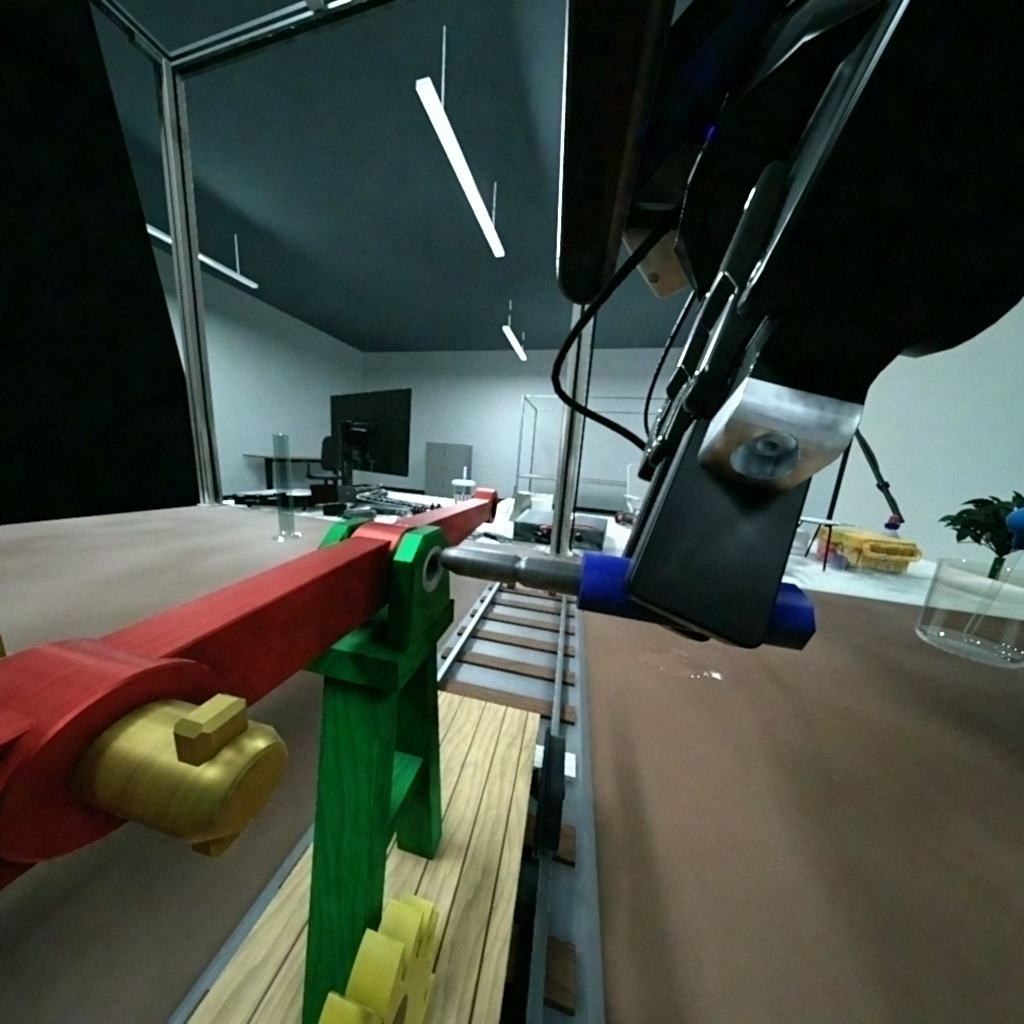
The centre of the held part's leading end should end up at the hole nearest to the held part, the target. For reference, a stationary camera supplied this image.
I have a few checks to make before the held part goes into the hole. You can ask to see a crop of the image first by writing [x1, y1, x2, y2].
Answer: [350, 440, 580, 670]
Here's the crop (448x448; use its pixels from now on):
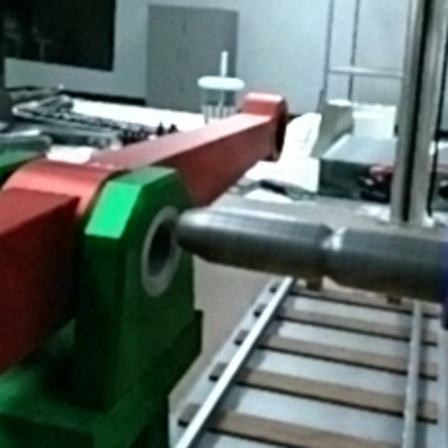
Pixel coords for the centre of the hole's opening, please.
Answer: (162, 250)
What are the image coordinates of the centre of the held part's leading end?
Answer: (184, 228)
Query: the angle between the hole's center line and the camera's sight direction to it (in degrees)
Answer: 66
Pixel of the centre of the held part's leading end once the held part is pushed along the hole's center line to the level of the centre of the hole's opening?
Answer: (140, 222)
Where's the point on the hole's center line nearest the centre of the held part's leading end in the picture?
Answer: (202, 256)
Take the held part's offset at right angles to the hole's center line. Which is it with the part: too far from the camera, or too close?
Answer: Too close to the camera, 8 mm.
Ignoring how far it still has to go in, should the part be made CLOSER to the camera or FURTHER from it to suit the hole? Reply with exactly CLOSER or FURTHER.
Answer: FURTHER
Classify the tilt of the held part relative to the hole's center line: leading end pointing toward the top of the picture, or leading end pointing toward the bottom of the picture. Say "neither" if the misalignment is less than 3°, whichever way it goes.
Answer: neither
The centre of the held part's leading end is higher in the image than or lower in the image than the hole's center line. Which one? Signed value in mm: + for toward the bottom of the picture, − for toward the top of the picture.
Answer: -3
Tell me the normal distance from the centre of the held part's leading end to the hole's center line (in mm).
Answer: 9
